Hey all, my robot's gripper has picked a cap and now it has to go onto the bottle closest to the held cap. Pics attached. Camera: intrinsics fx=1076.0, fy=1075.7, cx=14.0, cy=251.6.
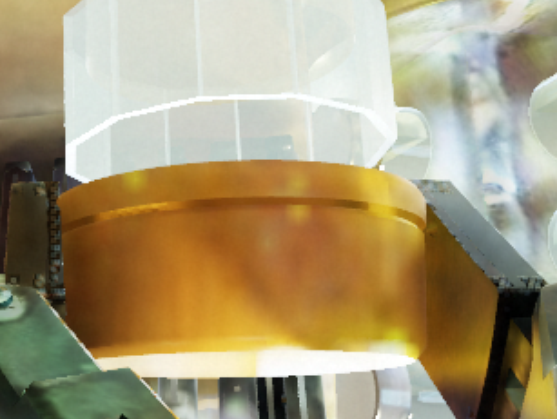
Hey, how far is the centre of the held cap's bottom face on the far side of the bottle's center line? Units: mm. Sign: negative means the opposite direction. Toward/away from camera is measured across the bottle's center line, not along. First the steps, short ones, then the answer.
Leading end at (229, 206), bottle at (224, 157)
Gap along the axis ≈ 6.6 mm
Pushed straight on, it lands at (227, 164)
Its miss has a component of 7.1 px away from the camera
Scale that way ≈ 2.17 px/mm
Offset = 7.1 / 2.17 = 3.3 mm
Answer: 3.3
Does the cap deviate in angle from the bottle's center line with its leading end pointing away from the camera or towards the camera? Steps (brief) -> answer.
Leading end at (229, 206)
20 mm back along its center line: (234, 340)
If it were straight, that would be at (238, 339)
The difference has a component of 1.3 px away from the camera
At about 1.14 px/mm, that's 1.3 / 1.14 = 1.1 mm
Its tail end leans asin(1.1 / 20) = 3° that way, so its leading end points towards the camera
Answer: towards
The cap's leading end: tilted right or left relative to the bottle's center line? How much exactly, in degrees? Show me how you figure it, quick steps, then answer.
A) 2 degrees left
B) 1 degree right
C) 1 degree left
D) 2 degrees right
Leading end at (229, 206)
20 mm back along its center line: (234, 340)
If it were straight, that would be at (238, 339)
The difference has a component of 4.8 px left
At about 7.07 px/mm, that's 4.8 / 7.07 = 0.7 mm
Its tail end leans asin(0.7 / 20) = 2° that way, so its leading end points right
Answer: D
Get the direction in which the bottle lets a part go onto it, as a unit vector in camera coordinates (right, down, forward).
[-0.01, -0.97, 0.25]
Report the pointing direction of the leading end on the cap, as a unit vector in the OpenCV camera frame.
[0.01, -0.98, 0.19]
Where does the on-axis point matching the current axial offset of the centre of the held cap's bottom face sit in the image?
(227, 200)
